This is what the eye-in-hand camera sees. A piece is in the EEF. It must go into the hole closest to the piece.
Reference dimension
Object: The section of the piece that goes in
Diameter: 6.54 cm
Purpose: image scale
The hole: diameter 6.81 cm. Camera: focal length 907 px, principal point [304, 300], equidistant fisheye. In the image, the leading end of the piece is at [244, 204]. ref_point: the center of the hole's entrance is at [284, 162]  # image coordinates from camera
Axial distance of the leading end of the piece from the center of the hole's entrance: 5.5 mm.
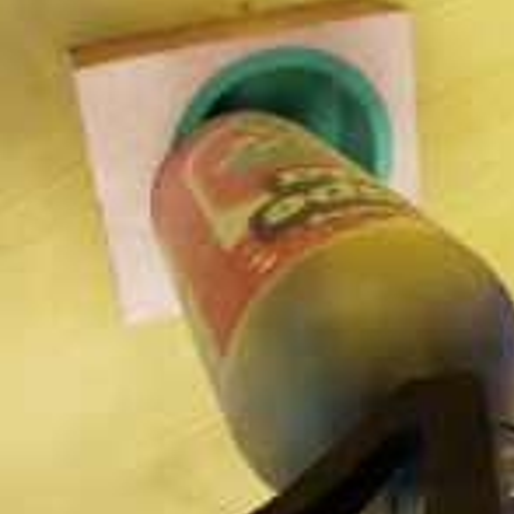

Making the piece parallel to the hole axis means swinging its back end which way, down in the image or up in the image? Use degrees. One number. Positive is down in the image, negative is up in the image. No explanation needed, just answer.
5
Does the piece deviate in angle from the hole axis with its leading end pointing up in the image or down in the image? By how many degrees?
Down, 5°
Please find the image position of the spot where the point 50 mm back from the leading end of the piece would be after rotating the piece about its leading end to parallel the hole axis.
[288, 264]
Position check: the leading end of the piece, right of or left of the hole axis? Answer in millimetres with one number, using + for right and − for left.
-16.1
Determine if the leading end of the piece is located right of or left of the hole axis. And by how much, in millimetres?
Left, 16.1 mm
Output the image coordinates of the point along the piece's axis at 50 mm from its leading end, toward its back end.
[280, 250]
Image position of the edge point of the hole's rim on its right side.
[376, 152]
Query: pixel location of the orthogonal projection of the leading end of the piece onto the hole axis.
[289, 167]
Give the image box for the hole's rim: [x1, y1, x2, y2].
[189, 66, 375, 252]
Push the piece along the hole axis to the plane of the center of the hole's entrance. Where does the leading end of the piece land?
[240, 198]
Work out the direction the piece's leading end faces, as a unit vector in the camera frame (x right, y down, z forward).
[-0.27, -0.37, 0.89]
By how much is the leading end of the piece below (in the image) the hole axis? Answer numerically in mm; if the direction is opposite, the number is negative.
11.5
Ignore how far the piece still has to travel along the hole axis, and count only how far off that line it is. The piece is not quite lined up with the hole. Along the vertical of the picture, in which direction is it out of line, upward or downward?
Downward
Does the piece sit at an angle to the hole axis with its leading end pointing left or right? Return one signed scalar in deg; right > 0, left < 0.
3
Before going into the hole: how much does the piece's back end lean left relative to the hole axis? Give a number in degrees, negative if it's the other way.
3
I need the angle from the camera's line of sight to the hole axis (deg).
25°
